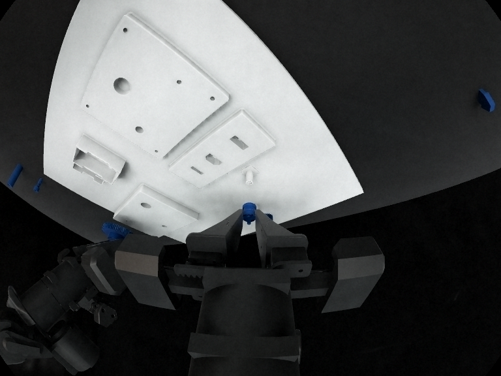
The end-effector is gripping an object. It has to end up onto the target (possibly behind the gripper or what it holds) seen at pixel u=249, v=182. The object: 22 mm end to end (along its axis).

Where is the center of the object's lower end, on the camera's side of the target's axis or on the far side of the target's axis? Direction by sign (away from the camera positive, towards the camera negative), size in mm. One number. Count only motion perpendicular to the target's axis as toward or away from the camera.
0.1
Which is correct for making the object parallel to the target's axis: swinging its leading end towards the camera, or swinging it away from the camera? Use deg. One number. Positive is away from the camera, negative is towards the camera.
-13
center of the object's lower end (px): (249, 207)
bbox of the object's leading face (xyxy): [242, 202, 256, 211]
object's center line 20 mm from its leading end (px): (248, 222)
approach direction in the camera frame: [0.01, -0.82, 0.58]
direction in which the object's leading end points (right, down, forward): [0.02, -0.67, 0.74]
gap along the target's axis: 30.9 mm
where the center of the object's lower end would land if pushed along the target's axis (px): (249, 182)
